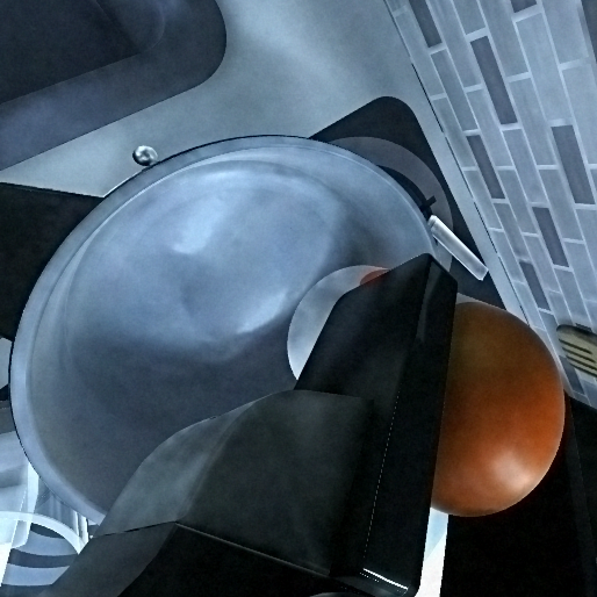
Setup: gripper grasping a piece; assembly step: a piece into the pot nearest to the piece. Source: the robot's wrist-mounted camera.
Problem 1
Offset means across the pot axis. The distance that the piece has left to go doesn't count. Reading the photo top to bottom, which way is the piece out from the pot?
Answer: Toward the top
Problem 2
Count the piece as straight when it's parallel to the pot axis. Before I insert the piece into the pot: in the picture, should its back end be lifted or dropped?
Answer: Dropped
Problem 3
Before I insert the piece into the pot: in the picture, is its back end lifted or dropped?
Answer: Lifted
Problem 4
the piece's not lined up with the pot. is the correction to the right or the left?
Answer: to the left
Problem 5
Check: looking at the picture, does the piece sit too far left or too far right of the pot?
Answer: Too far right
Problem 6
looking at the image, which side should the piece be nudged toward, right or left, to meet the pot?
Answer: left
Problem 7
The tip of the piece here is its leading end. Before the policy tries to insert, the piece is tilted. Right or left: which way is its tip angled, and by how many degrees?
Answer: Right, 6 degrees
